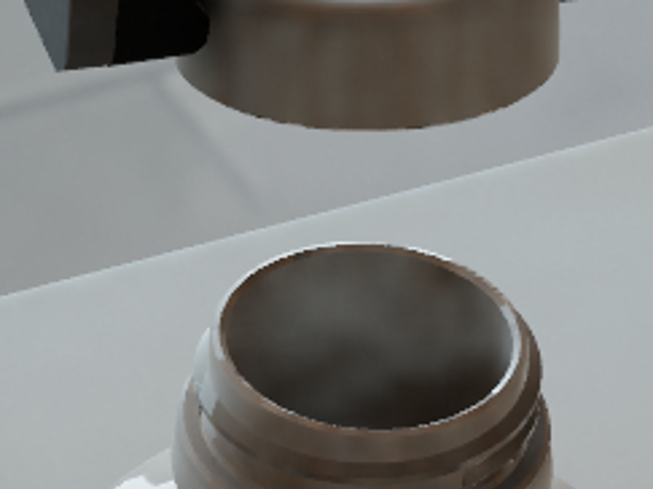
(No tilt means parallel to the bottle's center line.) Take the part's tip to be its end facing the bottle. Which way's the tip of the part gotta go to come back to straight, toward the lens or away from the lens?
Away
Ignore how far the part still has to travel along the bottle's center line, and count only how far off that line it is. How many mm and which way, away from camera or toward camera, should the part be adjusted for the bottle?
6 mm toward the camera.
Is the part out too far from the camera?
Yes
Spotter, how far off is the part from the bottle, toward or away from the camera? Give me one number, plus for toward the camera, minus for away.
-6 mm
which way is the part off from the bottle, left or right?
left
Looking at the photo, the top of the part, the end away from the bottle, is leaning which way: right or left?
left
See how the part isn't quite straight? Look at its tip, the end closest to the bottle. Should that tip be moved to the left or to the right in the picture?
Left
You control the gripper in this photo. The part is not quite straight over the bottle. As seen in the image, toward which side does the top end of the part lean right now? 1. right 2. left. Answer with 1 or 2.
2
